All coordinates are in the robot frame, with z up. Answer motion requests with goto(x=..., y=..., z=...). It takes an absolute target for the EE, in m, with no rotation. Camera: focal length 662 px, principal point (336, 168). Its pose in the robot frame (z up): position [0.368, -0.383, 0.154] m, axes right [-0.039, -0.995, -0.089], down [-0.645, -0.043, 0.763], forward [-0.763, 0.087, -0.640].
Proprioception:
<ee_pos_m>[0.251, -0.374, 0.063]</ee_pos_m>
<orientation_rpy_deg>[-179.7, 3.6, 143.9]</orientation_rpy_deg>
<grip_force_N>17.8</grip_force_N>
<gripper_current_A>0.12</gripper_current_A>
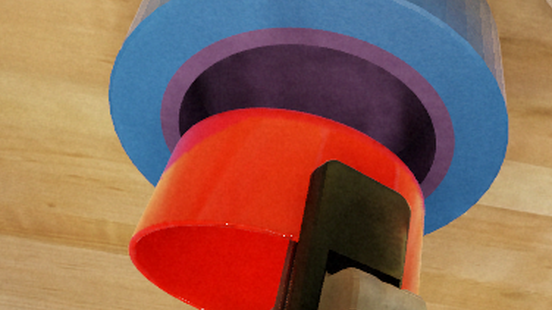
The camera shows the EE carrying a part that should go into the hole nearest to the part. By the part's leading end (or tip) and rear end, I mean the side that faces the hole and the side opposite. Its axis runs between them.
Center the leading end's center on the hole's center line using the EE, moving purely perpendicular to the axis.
goto(x=0.254, y=-0.374, z=0.063)
